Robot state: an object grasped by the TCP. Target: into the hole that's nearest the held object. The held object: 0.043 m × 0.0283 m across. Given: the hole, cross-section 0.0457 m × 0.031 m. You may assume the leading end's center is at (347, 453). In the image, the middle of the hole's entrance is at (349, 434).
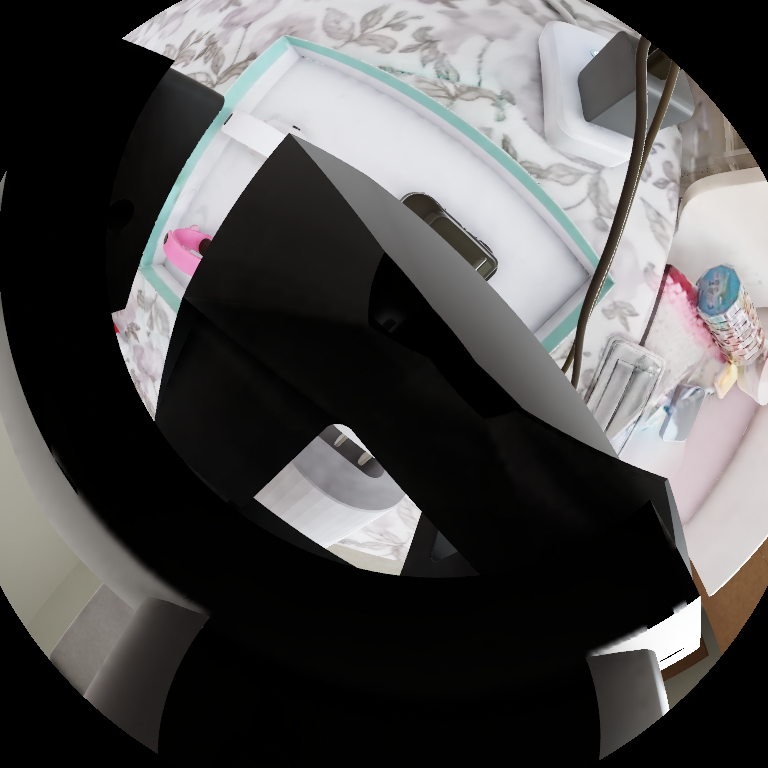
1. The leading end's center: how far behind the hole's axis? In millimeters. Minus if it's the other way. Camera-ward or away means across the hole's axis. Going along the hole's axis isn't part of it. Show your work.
Leading end at (347, 453), hole at (349, 434)
Gap along the axis ≈ 2.8 mm
Pushed straight in, it lands at (343, 457)
Its miss has a component of 19.8 px toward the viewer
Scale that way ≈ 1.34 px/mm
Offset = 19.8 / 1.34 = 14.8 mm
So: -14.8
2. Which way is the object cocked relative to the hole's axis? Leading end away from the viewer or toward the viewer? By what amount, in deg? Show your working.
Leading end at (347, 453)
10 mm back along its center line: (362, 440)
If it were straight, that would be at (362, 440)
The difference has a component of 0.2 px away from the viewer
At about 1.39 px/mm, that's 0.2 / 1.39 = 0.1 mm
Its back end leans asin(0.1 / 10) = 1° that way, so its leading end points toward the viewer
So: 1 degree toward
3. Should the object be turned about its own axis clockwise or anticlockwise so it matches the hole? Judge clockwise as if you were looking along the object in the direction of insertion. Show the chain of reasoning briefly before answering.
Across its leading end, its midline runs from (334, 443) to (360, 463)
Matched to the hole, that would run from (334, 442) to (360, 463)
So it's rolled about 2° anticlockwise
So: Clockwise
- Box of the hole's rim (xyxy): [305, 394, 388, 477]
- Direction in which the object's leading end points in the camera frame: [-0.66, 0.65, 0.38]
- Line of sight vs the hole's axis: 55 degrees
